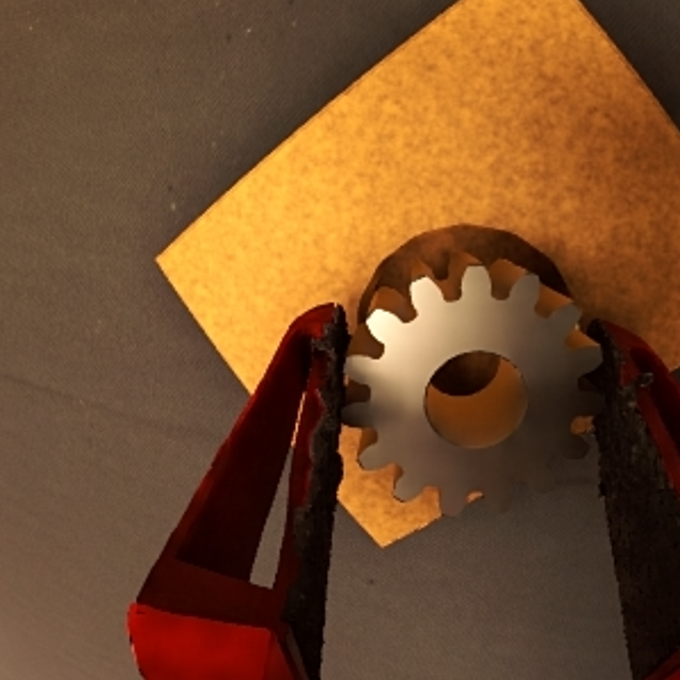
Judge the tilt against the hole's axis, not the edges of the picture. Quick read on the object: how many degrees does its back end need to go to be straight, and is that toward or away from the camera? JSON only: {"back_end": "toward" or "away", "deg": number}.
{"back_end": "away", "deg": 5}
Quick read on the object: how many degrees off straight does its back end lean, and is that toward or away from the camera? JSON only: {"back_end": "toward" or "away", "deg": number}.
{"back_end": "toward", "deg": 5}
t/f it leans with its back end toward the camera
true
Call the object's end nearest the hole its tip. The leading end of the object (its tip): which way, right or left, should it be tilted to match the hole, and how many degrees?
Right, 9°
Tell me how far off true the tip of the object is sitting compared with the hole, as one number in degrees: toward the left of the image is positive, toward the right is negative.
9°
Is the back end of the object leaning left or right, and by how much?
Right, 9°
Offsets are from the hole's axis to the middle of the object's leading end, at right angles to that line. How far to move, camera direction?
3.2 mm toward the camera.
